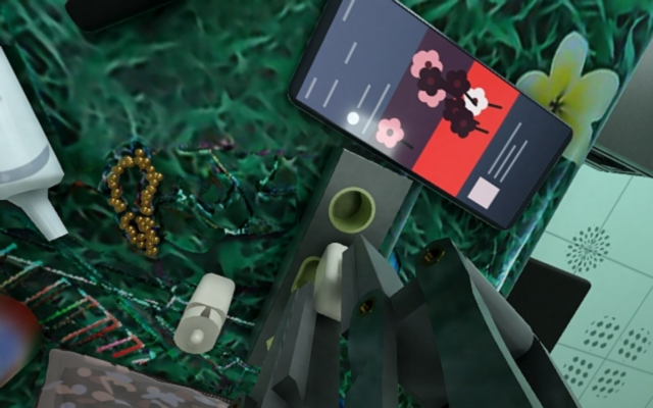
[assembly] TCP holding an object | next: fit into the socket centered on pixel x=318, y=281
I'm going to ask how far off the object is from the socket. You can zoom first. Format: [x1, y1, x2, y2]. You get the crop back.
[290, 200, 420, 330]
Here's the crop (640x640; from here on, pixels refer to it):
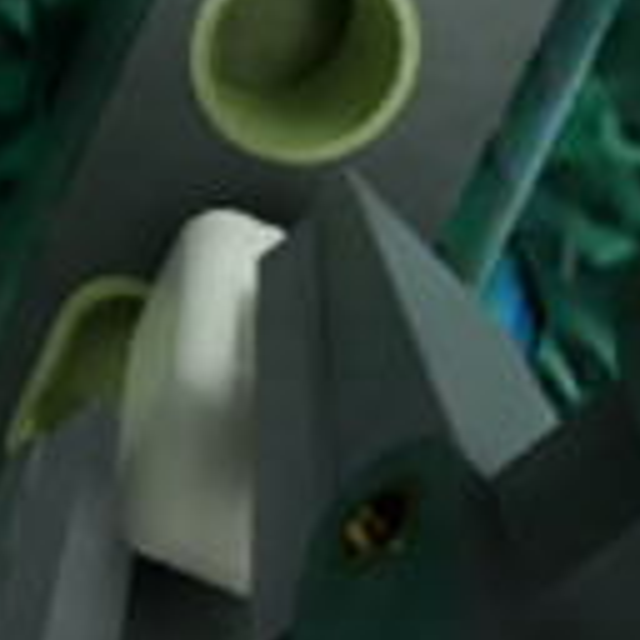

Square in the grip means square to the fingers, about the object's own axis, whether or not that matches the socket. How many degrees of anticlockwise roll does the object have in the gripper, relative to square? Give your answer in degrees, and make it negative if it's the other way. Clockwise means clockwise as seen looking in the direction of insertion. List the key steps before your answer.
Across its leading end, its midline runs from (157, 281) to (325, 351)
Square in the fingers, that would run from (177, 254) to (304, 377)
So it's rolled about 23° anticlockwise
So: 23

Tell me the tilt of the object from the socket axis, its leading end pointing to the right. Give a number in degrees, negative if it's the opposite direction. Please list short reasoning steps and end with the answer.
Leading end at (241, 316)
30 mm back along its center line: (251, 467)
If it were straight, that would be at (303, 462)
The difference has a component of 51.5 px to the left
At about 11.33 px/mm, that's 51.5 / 11.33 = 4.5 mm
Its tail end leans asin(4.5 / 30) = 9° that way, so its leading end points to the right
So: 9

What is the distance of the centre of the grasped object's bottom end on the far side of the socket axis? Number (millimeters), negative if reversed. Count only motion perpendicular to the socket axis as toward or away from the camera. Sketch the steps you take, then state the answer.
Leading end at (241, 316), socket at (140, 401)
Gap along the axis ≈ 3.3 mm
Pushed straight in, it lands at (236, 303)
Its miss has a component of 61.8 px nearer to the camera
Scale that way ≈ 8.16 px/mm
Offset = 61.8 / 8.16 = 7.6 mm
So: -7.6

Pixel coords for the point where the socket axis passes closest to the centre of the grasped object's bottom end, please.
(143, 416)
